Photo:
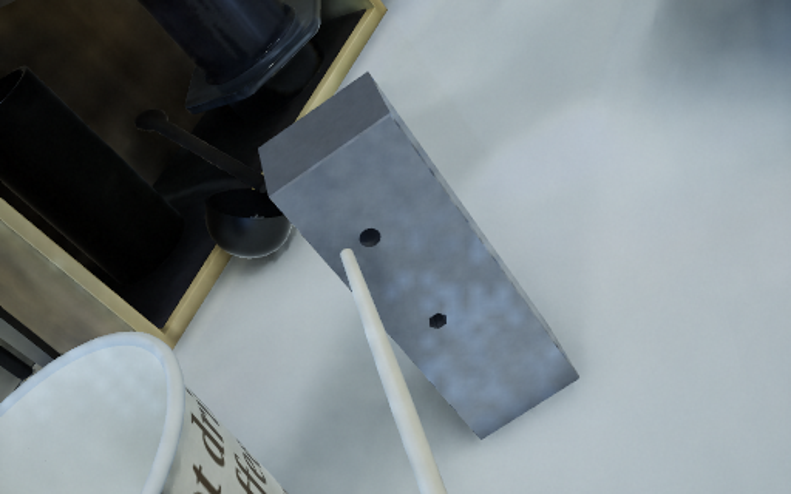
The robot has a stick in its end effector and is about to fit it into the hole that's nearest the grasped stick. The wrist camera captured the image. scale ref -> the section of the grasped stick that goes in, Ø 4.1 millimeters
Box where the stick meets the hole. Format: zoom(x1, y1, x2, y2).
zoom(270, 210, 430, 370)
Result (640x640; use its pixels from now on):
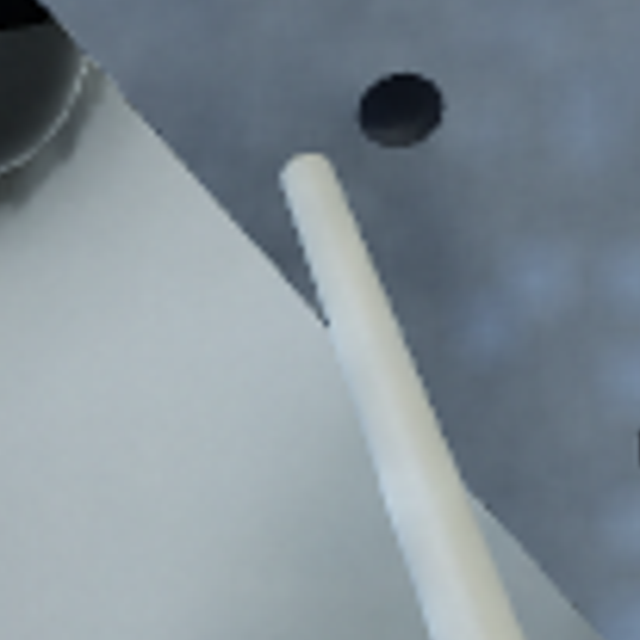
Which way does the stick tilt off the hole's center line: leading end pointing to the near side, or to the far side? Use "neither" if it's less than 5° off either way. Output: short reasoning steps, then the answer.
Leading end at (305, 168)
30 mm back along its center line: (436, 524)
If it were straight, that would be at (395, 439)
The difference has a component of 104.7 px to the far side
At about 13.53 px/mm, that's 104.7 / 13.53 = 7.7 mm
Its tail end leans asin(7.7 / 30) = 15° that way, so its leading end points to the near side
Answer: near side
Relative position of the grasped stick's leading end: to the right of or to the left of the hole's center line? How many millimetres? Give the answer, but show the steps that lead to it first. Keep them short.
Leading end at (305, 168), hole at (401, 110)
Gap along the axis ≈ 2.9 mm
Pushed straight in, it lands at (297, 145)
Its miss has a component of 109.3 px left
Scale that way ≈ 15.53 px/mm
Offset = 109.3 / 15.53 = 7.0 mm
Answer: 7.0 mm left
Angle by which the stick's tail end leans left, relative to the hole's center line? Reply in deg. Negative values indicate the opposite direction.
-1
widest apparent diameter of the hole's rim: 89 px
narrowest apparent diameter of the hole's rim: 74 px
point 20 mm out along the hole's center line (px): (465, 278)
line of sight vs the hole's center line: 33°
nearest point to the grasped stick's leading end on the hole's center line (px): (409, 133)
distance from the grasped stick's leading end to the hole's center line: 7.0 mm
